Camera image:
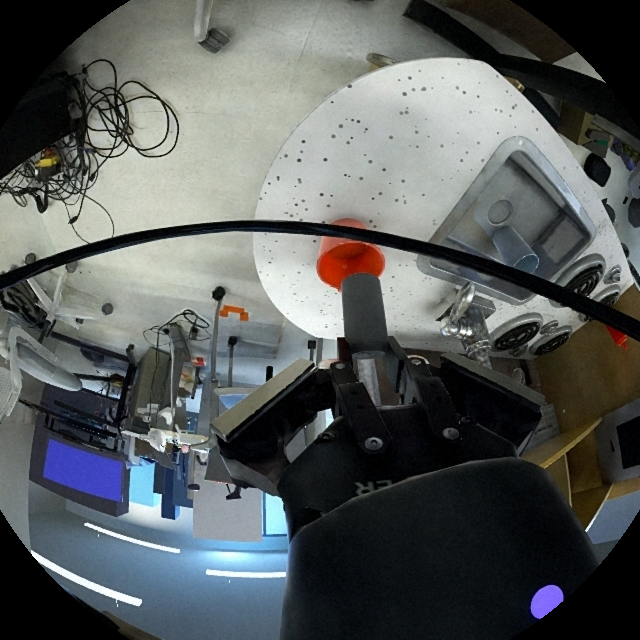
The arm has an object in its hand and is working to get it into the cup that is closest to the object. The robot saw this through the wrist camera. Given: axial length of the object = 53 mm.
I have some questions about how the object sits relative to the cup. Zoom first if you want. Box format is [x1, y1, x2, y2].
[260, 170, 490, 400]
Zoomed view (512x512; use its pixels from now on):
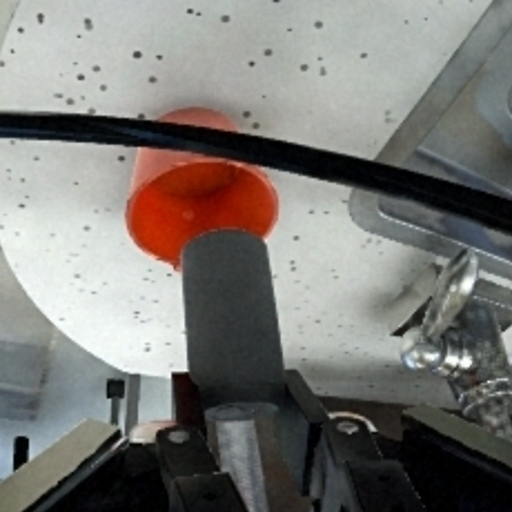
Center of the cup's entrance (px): (203, 218)
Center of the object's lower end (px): (223, 248)
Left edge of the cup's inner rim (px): (132, 230)
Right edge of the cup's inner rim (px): (274, 207)
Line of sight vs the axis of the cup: 45.8°
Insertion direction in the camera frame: [-0.03, -0.84, 0.55]
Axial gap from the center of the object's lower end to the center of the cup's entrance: 28.9 mm
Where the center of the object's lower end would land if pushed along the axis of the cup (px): (212, 187)
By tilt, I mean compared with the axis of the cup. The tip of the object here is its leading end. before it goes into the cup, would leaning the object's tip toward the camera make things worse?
yes
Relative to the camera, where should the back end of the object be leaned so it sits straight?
Toward the camera
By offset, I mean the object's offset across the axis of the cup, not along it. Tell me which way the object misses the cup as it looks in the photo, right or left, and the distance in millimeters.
Right, 5.0 millimeters
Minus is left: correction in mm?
-5.0 mm
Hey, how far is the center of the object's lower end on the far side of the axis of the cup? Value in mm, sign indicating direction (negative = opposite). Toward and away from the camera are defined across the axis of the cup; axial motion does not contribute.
-14.6
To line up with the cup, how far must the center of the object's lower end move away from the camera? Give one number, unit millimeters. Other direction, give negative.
14.6
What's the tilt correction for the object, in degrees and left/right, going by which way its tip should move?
2.7° left
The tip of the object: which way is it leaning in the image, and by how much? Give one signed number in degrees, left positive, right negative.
-2.7°
